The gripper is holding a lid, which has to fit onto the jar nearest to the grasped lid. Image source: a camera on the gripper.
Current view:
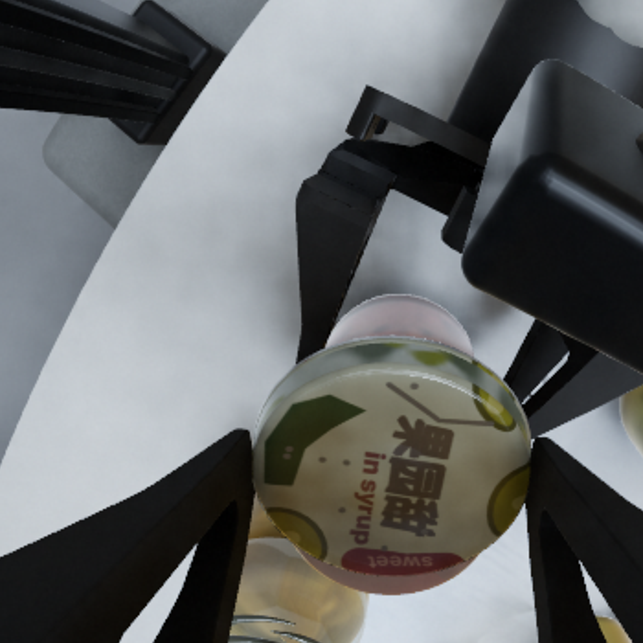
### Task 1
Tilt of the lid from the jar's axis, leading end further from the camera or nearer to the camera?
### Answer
nearer
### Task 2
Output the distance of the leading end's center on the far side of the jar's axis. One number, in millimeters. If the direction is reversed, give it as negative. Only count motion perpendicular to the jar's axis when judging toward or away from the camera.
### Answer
-23
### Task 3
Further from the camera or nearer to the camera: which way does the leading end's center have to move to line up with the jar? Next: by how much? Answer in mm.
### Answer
23 mm further
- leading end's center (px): (391, 458)
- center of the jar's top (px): (387, 524)
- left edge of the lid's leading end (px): (254, 447)
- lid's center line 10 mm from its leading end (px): (390, 489)
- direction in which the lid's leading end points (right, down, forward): [0.06, -0.40, 0.91]
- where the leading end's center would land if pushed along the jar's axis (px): (392, 440)
